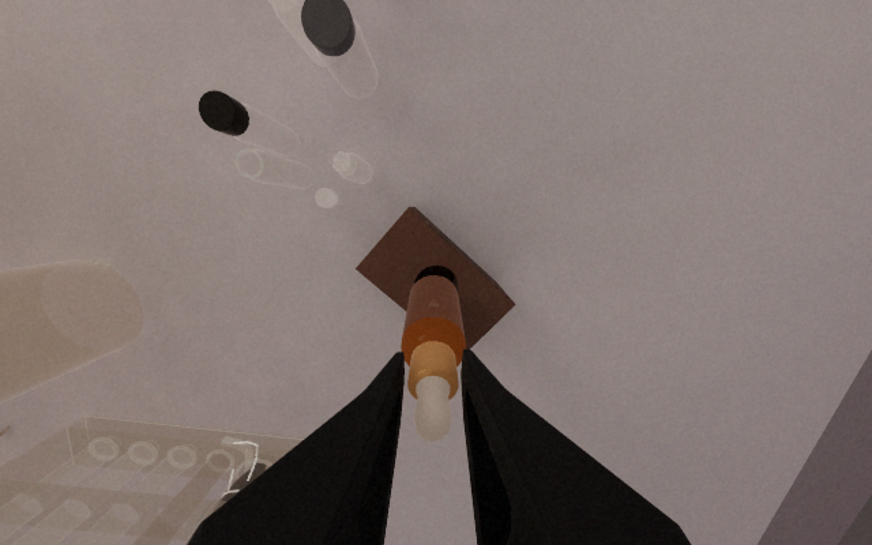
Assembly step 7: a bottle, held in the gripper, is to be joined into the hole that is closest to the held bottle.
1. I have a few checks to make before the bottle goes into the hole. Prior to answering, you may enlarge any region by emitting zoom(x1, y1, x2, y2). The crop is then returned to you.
zoom(290, 180, 550, 440)
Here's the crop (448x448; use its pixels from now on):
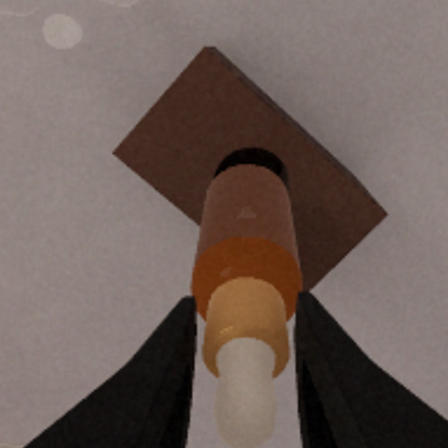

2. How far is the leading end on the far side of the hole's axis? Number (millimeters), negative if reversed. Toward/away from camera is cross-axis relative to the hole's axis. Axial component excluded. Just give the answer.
0

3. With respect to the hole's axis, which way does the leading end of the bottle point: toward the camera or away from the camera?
toward

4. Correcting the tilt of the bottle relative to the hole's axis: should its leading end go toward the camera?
no

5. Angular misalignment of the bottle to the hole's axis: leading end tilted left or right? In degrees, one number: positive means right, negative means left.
1

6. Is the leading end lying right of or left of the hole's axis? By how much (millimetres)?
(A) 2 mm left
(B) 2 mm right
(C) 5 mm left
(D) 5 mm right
A

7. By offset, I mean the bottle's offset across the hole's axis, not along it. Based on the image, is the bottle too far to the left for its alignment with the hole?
Yes
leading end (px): [247, 200]
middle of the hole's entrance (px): [251, 185]
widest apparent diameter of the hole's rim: 77 px
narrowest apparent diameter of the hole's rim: 74 px
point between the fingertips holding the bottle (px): [245, 316]
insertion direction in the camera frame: [-0.01, -0.23, 0.97]

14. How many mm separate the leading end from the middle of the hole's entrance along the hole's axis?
Can't tell exactly from this far: probably 3 to 22 mm. A closer look would help.
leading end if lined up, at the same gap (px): [252, 200]
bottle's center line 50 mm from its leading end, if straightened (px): [248, 267]
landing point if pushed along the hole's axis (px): [247, 184]
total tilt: 10°
